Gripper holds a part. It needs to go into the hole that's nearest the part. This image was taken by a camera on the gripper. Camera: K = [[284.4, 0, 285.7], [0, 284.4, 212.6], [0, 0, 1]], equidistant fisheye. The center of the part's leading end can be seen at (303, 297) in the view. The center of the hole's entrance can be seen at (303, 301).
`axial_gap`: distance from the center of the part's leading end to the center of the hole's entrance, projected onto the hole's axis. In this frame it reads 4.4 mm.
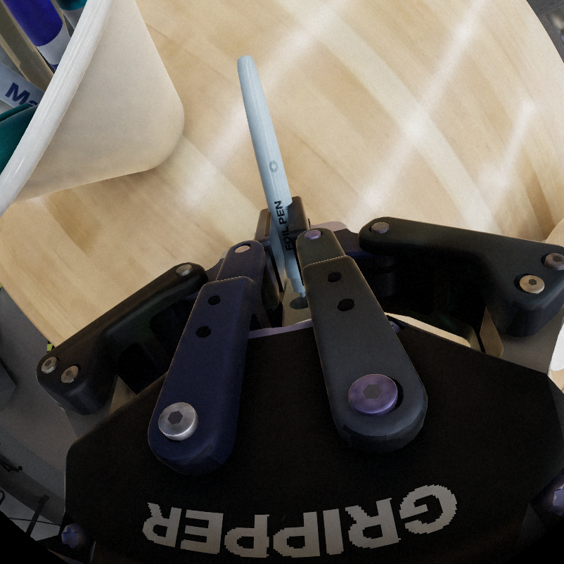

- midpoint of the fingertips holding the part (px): (285, 224)
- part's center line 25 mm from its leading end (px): (292, 253)
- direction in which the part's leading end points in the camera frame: [0.22, 0.92, 0.33]
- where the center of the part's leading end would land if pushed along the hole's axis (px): (305, 304)
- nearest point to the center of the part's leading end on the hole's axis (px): (301, 294)

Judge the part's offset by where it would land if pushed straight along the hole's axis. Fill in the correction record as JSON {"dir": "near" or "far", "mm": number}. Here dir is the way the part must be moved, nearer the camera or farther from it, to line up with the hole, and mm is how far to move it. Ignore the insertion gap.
{"dir": "far", "mm": 4}

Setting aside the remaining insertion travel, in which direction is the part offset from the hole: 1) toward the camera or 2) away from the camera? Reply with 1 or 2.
1

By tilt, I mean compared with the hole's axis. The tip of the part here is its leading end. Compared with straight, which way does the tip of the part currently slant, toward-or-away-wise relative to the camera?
Away from the camera

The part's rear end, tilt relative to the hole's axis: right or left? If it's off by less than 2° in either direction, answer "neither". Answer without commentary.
neither
